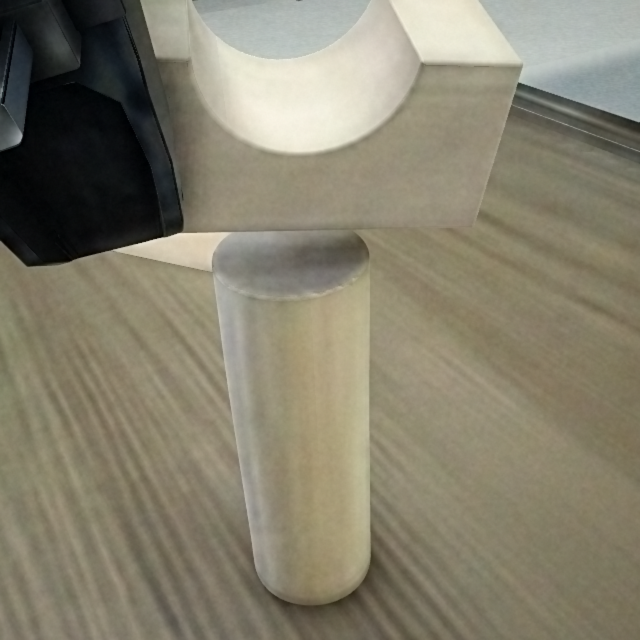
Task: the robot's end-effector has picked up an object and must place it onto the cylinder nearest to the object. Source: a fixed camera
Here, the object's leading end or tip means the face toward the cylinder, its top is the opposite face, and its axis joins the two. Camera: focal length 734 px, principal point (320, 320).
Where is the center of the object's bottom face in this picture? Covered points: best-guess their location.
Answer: (282, 178)
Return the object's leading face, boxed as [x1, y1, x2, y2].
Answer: [93, 132, 475, 235]
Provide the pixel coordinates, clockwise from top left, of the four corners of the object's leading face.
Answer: (102, 132), (430, 133), (475, 227), (93, 235)
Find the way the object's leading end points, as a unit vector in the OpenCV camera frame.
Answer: [-0.10, 0.69, 0.71]
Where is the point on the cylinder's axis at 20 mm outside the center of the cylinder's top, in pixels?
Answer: (281, 149)
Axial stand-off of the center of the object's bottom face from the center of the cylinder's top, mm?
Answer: 14.9 mm
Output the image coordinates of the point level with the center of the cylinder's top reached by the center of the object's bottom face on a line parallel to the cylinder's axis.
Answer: (288, 252)
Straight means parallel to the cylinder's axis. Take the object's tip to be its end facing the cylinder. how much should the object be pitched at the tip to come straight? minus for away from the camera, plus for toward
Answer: +11°
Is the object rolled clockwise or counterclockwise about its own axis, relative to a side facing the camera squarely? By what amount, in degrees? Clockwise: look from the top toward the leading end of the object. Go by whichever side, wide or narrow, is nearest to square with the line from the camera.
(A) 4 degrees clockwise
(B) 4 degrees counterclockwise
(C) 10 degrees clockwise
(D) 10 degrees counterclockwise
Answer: D
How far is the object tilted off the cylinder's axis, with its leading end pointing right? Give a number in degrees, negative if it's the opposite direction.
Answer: -8
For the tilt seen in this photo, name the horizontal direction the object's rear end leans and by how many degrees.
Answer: Right, 8°
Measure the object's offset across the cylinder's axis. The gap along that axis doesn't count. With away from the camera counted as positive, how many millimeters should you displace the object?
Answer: 0.6 mm
